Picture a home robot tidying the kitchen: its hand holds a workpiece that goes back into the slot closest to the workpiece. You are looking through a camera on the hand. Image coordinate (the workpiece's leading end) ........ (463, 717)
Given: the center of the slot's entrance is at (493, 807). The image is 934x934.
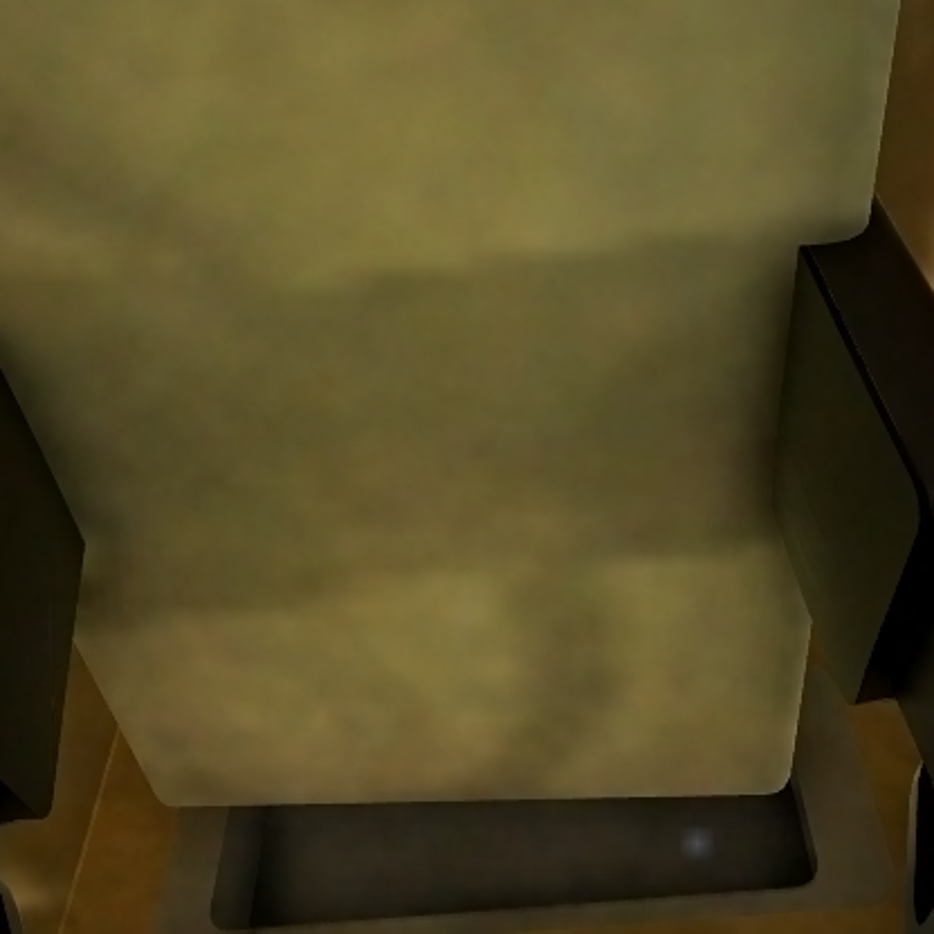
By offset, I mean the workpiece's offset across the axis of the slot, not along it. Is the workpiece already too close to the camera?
No
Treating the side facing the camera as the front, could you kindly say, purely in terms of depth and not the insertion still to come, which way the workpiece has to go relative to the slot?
Toward the front
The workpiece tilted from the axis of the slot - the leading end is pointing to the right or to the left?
Left
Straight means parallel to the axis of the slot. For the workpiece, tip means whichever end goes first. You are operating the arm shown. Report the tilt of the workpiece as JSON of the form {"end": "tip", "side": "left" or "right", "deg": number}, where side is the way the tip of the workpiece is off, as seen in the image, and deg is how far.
{"end": "tip", "side": "left", "deg": 7}
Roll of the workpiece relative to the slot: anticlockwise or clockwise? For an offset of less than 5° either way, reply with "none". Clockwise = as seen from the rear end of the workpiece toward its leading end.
none
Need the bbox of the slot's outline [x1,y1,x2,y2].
[205, 685, 823, 932]
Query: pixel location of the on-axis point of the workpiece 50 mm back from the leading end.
(395, 354)
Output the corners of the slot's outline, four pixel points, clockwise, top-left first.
(240, 747), (775, 685), (823, 885), (205, 932)
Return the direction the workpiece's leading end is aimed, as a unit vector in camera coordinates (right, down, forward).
[0.15, 0.75, 0.64]
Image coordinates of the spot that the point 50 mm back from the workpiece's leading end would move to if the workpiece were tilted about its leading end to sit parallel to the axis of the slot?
(317, 373)
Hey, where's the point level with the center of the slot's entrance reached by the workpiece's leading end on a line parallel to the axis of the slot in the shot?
(487, 775)
